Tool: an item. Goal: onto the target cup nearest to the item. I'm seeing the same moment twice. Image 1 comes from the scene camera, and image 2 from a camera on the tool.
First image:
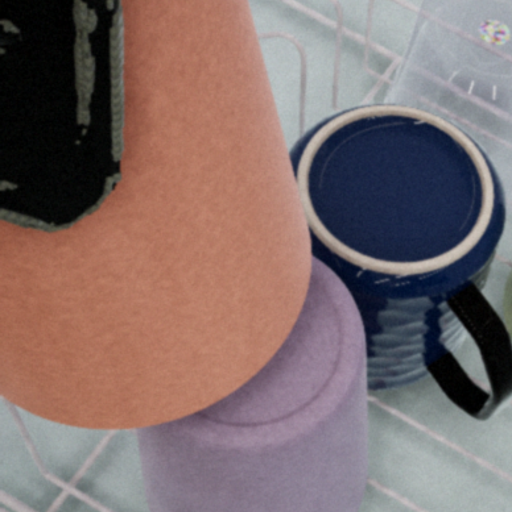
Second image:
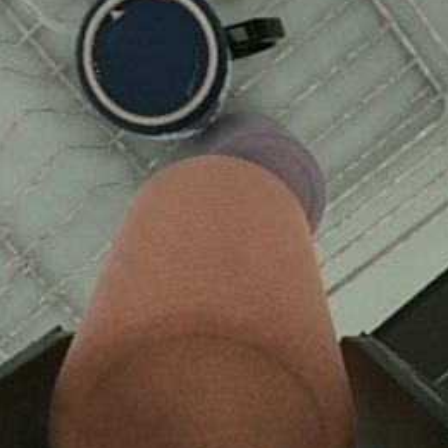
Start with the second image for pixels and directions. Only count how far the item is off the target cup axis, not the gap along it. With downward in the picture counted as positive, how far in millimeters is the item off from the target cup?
+22 mm
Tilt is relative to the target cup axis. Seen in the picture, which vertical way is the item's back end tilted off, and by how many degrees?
Down, 4°
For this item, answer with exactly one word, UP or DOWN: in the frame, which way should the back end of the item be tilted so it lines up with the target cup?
UP
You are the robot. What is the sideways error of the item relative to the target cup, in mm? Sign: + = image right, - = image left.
-23 mm
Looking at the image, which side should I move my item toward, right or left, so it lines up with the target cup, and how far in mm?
Right, 23 mm
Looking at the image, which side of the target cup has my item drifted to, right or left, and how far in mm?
Left, 23 mm
